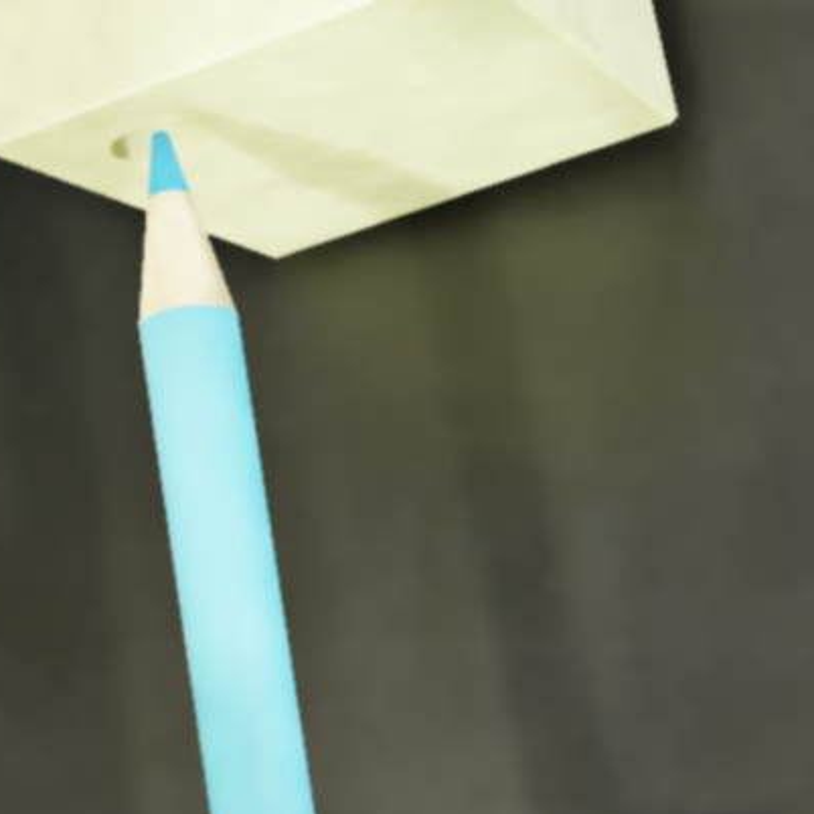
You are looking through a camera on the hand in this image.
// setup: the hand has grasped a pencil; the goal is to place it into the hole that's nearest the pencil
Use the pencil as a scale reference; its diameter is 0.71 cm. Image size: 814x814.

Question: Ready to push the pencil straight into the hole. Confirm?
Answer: No. Swing the pencil's back end 3.4° to the right and 4.4° away from the viewer, pivoting on its leading end. Shift the pencil 9.3 mm away from the viewer. Then push it straight in.

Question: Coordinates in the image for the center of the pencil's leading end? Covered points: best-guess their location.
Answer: (159, 131)

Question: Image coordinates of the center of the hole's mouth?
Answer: (159, 141)

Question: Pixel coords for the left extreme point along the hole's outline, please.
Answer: (109, 150)

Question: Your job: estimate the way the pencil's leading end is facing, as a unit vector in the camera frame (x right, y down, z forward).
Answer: [-0.16, -0.98, 0.13]

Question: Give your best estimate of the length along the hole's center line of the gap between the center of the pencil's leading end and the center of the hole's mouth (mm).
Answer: 2.5

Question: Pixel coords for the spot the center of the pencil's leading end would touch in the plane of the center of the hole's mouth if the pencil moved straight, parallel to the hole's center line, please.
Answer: (152, 97)

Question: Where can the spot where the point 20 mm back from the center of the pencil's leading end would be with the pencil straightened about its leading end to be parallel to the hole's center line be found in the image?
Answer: (217, 397)
